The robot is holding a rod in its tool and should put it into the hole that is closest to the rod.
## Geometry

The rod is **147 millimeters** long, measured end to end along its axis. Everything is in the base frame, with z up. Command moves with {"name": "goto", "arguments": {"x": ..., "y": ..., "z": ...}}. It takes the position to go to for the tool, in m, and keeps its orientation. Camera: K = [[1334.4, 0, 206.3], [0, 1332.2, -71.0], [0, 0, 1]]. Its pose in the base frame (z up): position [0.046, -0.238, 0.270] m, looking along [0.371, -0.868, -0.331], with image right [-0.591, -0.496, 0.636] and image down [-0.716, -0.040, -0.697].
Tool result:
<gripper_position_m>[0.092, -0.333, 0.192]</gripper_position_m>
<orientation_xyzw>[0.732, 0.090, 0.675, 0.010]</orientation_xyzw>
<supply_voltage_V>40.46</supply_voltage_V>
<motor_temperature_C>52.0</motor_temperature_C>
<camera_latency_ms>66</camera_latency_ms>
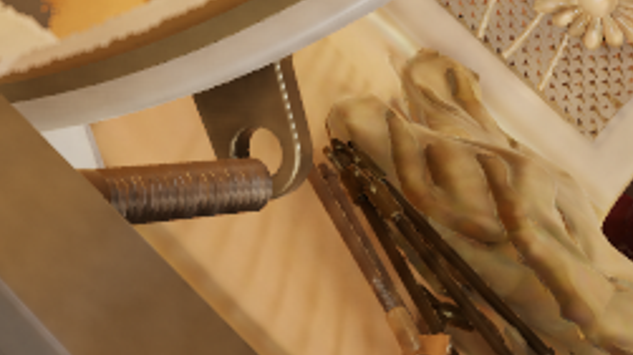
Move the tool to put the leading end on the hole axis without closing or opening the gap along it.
{"name": "goto", "arguments": {"x": 0.098, "y": -0.333, "z": 0.189}}
